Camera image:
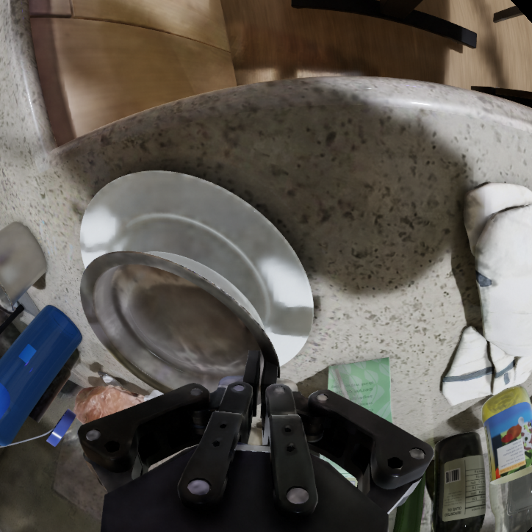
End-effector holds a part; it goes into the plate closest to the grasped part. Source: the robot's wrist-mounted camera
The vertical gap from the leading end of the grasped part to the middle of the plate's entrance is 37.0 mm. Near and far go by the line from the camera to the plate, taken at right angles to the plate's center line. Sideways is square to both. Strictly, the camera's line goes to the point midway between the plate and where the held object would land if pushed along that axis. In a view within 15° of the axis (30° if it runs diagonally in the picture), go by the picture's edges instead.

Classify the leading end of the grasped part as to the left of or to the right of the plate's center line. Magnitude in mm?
16.1 mm right

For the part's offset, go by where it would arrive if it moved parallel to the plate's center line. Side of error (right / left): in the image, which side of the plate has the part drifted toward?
Right

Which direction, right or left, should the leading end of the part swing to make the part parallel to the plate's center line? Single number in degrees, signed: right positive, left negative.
-1

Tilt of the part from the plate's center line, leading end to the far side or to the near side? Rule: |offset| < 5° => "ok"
ok

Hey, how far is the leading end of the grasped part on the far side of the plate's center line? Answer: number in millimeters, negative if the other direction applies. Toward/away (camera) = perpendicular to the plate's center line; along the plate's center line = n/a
-28.8

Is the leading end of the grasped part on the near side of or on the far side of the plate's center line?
near side

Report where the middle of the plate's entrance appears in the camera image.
(175, 298)

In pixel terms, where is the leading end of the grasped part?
(183, 324)

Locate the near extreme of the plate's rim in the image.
(230, 206)

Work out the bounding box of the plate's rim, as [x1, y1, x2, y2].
[83, 181, 297, 368]

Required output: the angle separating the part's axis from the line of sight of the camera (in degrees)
54

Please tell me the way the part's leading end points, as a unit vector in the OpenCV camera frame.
[0.28, -0.55, 0.78]

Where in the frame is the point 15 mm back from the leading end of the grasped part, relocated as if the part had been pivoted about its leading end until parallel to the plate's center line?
(173, 341)

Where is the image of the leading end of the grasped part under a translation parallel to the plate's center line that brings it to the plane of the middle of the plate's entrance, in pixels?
(204, 290)

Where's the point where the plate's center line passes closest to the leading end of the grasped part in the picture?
(154, 329)
